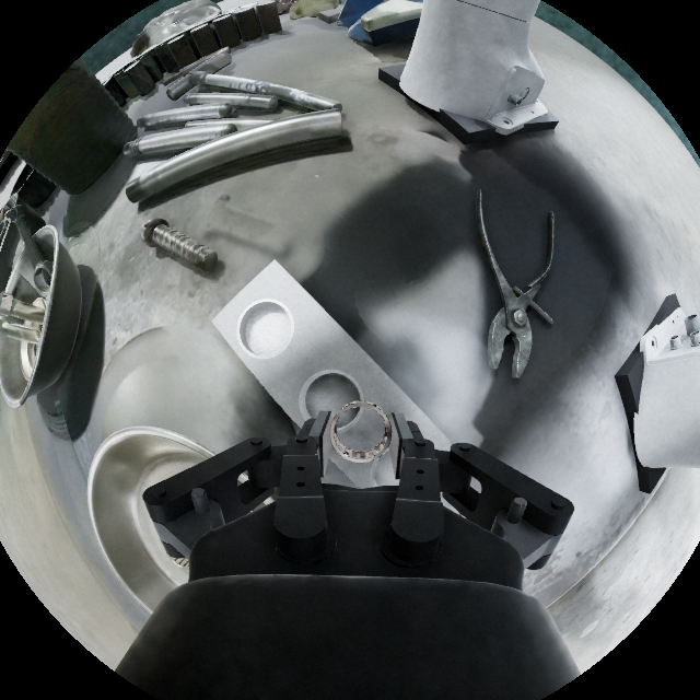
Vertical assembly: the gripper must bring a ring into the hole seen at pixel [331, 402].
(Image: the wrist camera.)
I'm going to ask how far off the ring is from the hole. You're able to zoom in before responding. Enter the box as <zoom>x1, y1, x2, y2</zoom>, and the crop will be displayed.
<zoom>270, 270, 480, 480</zoom>
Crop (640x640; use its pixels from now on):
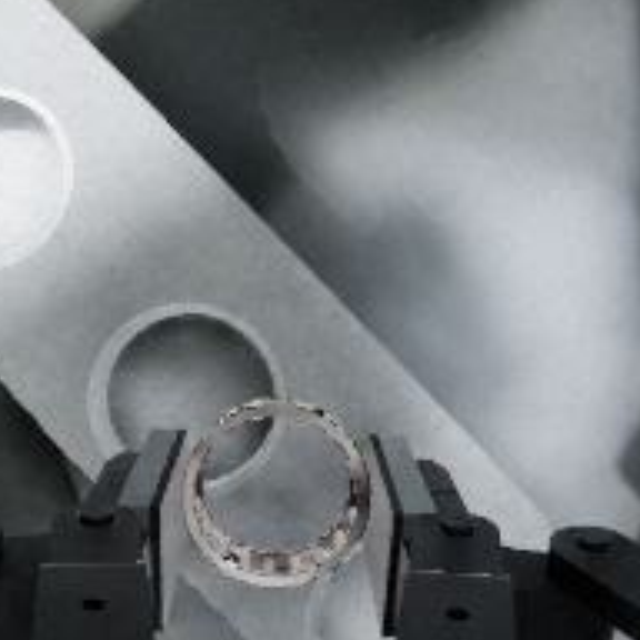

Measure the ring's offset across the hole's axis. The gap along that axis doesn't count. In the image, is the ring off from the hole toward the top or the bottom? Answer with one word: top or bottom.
bottom

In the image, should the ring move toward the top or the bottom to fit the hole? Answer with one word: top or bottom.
top

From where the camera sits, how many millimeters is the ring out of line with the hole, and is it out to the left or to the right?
19.0 mm, to the right

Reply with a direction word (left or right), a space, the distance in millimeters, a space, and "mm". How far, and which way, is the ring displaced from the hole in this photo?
right 19.0 mm
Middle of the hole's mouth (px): (185, 402)
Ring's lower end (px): (276, 481)
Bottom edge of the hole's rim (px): (185, 490)
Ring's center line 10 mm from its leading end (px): (276, 490)
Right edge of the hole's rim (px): (276, 402)
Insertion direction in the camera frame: [0.03, 0.12, 0.99]
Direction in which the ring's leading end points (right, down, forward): [0.04, 0.12, 0.99]

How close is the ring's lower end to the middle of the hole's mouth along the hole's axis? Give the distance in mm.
Unclear from nearly end-on: roughly 9 to 27 mm. A side view would settle it.
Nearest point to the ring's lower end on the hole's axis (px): (179, 406)
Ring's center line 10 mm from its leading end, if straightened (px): (276, 490)
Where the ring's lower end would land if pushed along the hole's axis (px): (276, 471)
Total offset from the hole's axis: 24.0 mm
